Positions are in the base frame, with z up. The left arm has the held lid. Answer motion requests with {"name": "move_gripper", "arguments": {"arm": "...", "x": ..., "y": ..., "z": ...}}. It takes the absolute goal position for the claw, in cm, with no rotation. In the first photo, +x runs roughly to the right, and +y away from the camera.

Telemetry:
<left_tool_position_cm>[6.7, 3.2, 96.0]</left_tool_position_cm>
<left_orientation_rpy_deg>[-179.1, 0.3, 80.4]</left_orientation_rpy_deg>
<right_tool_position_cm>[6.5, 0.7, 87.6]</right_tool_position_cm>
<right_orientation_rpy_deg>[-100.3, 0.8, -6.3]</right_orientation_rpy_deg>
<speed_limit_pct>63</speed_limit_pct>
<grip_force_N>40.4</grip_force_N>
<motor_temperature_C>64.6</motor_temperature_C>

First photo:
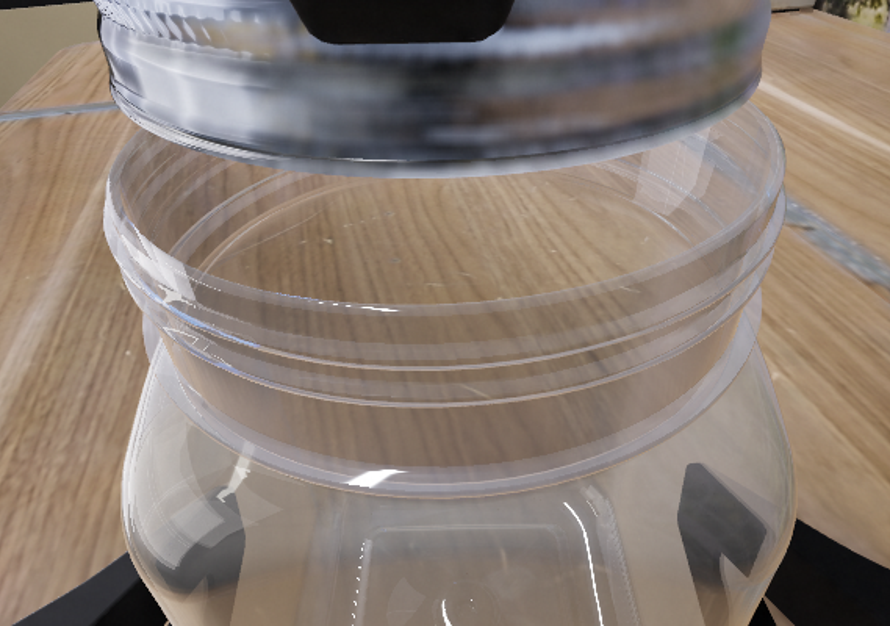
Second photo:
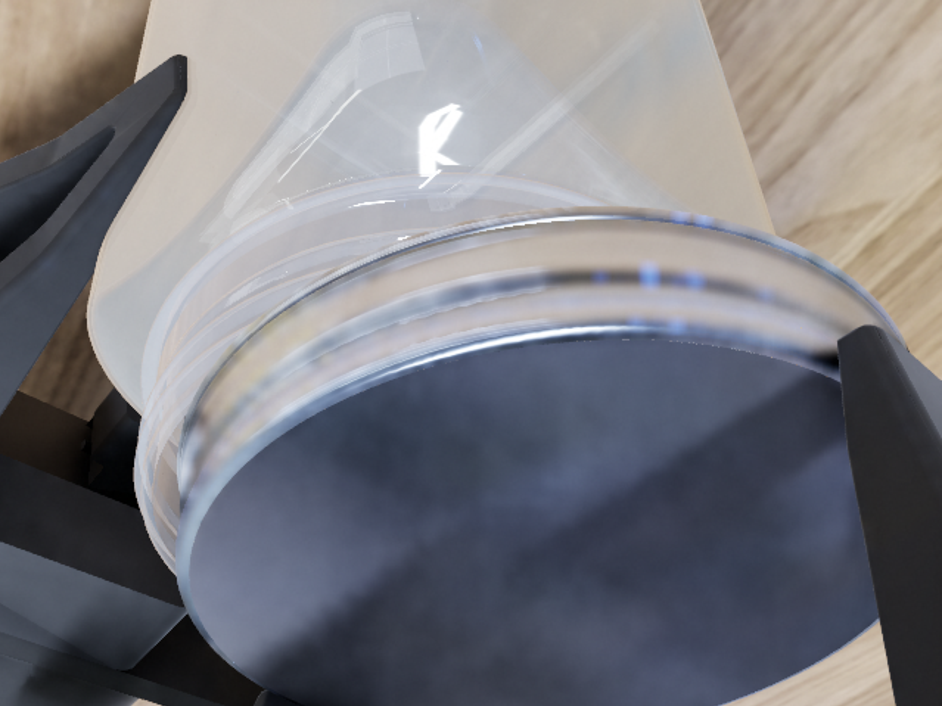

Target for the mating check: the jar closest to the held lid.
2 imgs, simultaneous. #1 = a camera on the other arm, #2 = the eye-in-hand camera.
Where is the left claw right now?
[6.7, 3.2, 96.0]
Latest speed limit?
63%
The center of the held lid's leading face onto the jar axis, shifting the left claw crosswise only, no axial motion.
{"name": "move_gripper", "arguments": {"arm": "left", "x": 6.5, "y": 1.4, "z": 96.0}}
